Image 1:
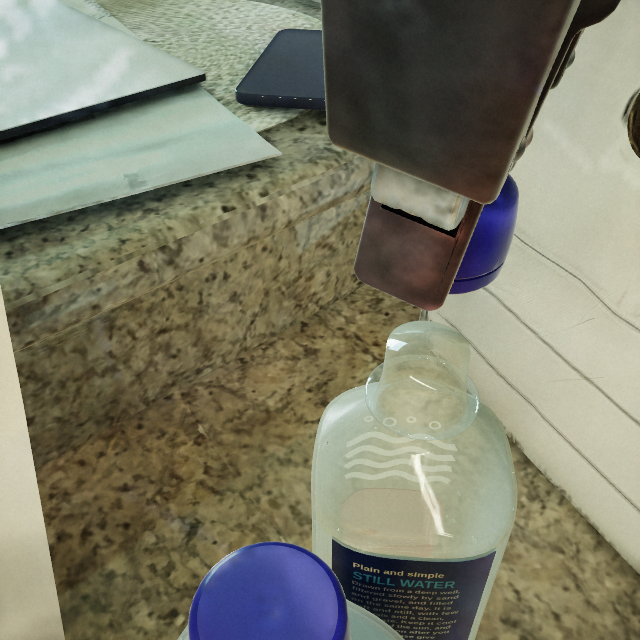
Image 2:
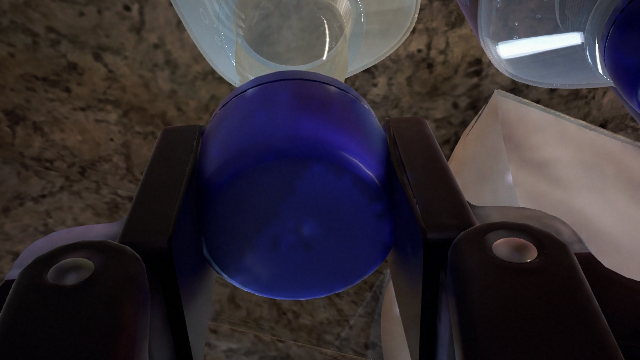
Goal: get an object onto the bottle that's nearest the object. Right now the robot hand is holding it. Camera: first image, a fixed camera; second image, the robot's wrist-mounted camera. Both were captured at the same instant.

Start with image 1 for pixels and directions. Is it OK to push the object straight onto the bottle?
Yes. It's lined up and straight, so slide it straight on.
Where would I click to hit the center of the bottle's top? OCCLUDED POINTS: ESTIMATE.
(427, 347)
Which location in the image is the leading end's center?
(441, 259)
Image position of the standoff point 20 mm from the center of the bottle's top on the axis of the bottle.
(436, 289)
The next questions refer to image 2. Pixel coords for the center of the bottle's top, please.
(292, 65)
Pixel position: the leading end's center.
(294, 145)
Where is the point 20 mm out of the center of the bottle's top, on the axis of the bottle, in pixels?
(291, 117)
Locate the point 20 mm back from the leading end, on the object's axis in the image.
(296, 225)
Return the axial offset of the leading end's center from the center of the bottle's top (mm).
29.7 mm
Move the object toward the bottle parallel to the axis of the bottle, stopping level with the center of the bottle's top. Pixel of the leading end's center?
(293, 63)
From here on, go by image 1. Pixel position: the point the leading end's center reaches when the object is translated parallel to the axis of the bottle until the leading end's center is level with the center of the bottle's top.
(429, 349)
